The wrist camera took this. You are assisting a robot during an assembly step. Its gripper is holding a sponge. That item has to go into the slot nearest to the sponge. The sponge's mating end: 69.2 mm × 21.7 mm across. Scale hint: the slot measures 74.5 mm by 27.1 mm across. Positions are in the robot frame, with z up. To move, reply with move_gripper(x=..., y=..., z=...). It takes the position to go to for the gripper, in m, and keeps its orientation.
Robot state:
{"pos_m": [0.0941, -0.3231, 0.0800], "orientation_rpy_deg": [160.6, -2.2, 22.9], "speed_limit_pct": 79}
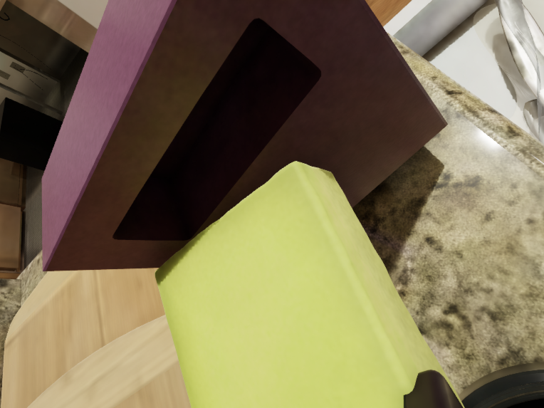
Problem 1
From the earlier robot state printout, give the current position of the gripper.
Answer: [0.0941, -0.3231, 0.0800]

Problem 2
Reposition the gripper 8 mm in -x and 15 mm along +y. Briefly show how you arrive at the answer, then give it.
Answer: Now at [0.0941, -0.3231, 0.0800]
Move by [-0.0080, 0.0150, 0.0000]
x: 0.0941 - 0.0080 = 0.0861
y: -0.3231 + 0.0150 = -0.3081
z: 0.0800 + 0.0000 = 0.0800
=> move_gripper(x=0.0861, y=-0.3081, z=0.0800)

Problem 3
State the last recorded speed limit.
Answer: 79%
